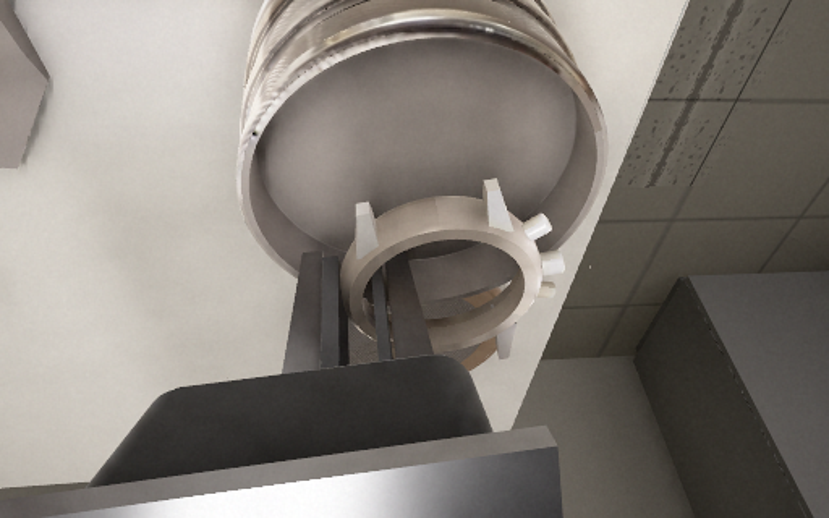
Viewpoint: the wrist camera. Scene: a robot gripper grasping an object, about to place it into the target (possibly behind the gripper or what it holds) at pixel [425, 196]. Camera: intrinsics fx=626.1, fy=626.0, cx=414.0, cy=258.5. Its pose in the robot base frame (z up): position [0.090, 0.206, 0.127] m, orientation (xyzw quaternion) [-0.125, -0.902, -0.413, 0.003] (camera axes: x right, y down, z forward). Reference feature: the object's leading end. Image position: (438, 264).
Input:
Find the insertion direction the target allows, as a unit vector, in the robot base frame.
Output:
[0.00, 0.00, -1.00]
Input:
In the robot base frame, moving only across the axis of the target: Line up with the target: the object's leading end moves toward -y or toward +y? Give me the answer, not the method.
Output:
-y
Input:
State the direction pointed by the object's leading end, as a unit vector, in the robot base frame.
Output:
[0.01, 0.03, -1.00]
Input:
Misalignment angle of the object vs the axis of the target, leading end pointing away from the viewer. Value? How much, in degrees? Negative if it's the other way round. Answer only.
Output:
2
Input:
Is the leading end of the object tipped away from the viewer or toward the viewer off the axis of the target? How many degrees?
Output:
2° away
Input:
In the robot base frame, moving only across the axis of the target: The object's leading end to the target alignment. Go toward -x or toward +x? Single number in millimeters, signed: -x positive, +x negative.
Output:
2
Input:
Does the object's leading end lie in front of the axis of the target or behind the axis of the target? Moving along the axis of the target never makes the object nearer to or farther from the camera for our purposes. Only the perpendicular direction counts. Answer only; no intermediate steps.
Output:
Behind
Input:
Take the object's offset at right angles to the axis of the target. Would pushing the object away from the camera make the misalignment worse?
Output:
Yes
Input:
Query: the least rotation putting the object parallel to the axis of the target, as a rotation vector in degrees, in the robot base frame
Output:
[-2, 1, 0]
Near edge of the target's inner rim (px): (398, 39)
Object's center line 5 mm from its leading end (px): (441, 282)
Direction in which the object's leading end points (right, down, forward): [-0.11, -0.72, 0.68]
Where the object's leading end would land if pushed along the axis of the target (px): (436, 258)
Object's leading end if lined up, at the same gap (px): (427, 202)
